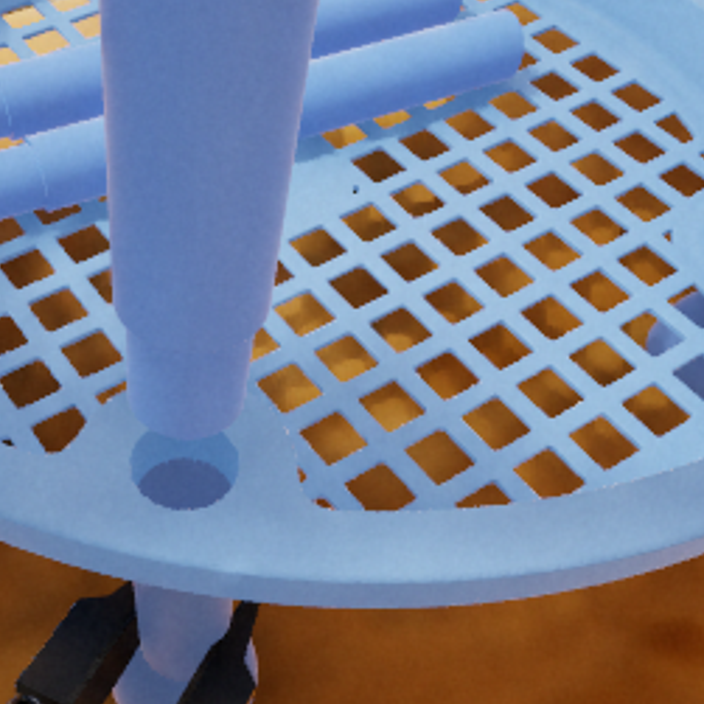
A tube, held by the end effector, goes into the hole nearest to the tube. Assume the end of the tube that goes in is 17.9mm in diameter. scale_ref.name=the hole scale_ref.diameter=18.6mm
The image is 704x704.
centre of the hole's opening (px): (184, 463)
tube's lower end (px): (186, 397)
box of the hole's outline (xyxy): [129, 419, 238, 509]
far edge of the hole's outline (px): (184, 419)
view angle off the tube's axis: 41.5°
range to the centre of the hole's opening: 14.8 cm
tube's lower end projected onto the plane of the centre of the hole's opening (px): (185, 465)
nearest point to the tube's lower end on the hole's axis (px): (184, 395)
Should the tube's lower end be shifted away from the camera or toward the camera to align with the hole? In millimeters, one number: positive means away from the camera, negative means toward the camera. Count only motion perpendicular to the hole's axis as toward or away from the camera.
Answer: 0.5
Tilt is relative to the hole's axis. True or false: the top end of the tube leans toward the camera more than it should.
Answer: False
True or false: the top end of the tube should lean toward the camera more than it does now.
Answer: True
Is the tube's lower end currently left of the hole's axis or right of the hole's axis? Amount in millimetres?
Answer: right, 0.2 mm
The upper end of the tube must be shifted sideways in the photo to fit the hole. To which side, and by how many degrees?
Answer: Left, 2.0°
